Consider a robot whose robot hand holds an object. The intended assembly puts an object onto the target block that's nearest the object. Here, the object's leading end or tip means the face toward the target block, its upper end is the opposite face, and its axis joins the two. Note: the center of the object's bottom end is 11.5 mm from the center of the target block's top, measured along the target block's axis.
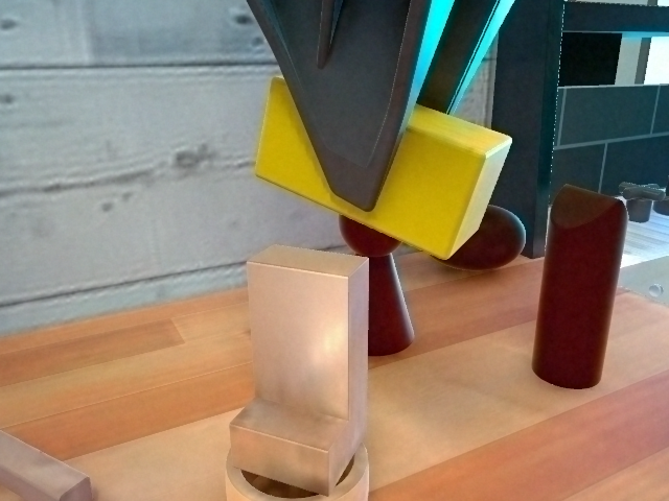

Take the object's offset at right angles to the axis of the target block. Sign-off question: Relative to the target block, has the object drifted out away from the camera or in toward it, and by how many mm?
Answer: Out away from the camera, 13.6 mm
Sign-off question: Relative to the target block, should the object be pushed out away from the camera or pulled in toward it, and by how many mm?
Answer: In toward the camera, 13.6 mm
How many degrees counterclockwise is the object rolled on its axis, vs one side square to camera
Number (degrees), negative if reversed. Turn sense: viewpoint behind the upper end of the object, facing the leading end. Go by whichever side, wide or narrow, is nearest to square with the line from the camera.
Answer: -21
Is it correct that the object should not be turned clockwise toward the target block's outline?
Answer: Yes
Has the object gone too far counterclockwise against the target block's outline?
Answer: No
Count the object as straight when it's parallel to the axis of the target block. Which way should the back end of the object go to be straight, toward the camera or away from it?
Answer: Away from the camera, by 8°.
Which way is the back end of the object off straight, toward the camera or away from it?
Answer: Toward the camera, by 8°.
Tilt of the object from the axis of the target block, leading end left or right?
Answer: left
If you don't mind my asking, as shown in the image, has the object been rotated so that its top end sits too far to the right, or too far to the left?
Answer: Its top end sits 14° too far to the right.
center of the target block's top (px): [306, 259]
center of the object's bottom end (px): [366, 204]
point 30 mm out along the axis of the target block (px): [304, 146]
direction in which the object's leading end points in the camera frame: [-0.23, 0.87, 0.44]
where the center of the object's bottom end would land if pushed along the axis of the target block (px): [365, 242]
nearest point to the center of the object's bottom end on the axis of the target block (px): [305, 217]
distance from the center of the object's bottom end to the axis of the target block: 21.3 mm
